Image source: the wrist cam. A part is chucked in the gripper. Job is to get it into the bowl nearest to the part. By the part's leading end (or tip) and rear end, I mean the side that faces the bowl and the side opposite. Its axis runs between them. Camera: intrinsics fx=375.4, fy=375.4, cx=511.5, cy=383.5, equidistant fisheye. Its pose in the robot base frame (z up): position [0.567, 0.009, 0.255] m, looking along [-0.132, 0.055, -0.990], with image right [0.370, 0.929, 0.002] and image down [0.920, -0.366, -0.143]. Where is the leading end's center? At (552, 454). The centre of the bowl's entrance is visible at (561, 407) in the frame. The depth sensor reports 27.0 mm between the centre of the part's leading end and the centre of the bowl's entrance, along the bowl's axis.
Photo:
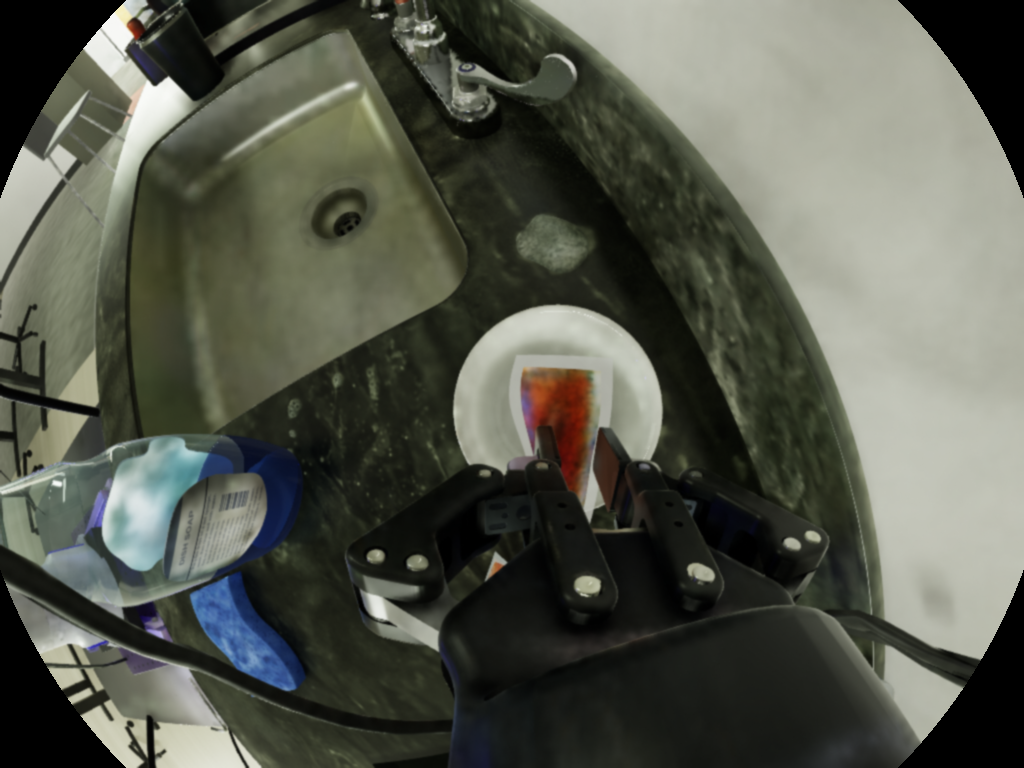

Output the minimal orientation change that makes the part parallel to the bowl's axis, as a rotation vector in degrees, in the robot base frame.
[-7, -16, 0]
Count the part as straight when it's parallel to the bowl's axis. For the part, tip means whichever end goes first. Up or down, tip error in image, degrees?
Up 17°
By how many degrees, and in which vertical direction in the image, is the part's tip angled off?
17° up
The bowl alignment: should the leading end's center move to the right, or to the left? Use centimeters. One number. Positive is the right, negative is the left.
0.85
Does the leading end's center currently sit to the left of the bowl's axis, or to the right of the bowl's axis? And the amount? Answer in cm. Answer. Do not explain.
0.85 cm left
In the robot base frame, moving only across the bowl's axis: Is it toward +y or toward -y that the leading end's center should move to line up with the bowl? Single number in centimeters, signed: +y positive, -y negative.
1.68
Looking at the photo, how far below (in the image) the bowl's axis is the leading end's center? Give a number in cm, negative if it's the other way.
2.43
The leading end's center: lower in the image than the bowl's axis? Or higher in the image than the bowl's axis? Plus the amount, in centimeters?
2.43 cm lower
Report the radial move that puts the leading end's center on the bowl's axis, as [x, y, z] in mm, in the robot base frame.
[-19.4, 16.8, 0.0]
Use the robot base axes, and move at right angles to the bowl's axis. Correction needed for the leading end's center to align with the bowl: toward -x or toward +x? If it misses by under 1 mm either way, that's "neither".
-x
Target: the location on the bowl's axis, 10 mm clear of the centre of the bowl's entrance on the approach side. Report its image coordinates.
(564, 406)
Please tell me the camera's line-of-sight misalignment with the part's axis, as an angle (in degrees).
21
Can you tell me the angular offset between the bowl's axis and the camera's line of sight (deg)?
9
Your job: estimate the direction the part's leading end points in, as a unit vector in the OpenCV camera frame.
[0.01, -0.15, 0.99]
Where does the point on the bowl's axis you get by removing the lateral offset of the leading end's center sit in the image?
(569, 403)
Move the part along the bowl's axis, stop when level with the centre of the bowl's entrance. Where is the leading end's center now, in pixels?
(546, 452)
